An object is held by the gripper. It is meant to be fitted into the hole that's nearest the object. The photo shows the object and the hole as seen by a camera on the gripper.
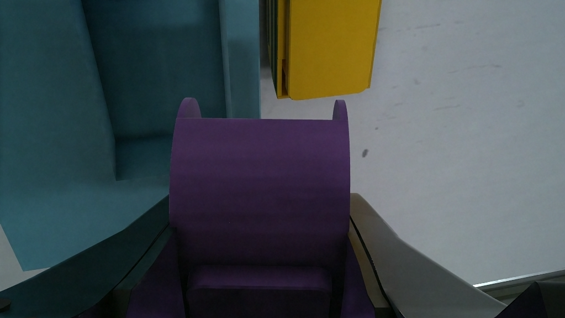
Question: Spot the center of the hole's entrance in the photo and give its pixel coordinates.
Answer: x=162, y=86
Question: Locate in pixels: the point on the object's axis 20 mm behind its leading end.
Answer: x=264, y=234
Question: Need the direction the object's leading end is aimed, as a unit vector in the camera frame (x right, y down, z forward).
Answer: [0.02, -0.70, 0.72]
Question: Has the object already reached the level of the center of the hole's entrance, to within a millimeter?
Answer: no
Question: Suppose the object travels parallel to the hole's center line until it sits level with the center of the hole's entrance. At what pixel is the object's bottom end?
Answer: x=246, y=85
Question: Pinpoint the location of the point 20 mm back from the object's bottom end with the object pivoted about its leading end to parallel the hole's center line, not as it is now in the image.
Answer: x=283, y=234
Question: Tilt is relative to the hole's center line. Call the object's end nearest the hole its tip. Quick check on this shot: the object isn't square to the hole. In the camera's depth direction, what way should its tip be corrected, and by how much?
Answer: Toward the camera, 2°
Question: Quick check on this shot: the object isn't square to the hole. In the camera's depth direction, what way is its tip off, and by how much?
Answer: Away from the camera, 2°
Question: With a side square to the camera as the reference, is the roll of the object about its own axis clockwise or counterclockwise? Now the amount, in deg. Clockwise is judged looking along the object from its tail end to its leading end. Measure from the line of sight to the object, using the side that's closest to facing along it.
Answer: 3 degrees counterclockwise
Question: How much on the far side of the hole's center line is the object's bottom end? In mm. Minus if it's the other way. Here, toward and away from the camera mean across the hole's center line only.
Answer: 5
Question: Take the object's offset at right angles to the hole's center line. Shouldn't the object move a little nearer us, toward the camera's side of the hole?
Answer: Yes
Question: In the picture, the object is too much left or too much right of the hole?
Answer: Too much right
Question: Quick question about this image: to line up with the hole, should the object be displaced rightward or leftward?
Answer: It should be displaced leftward.
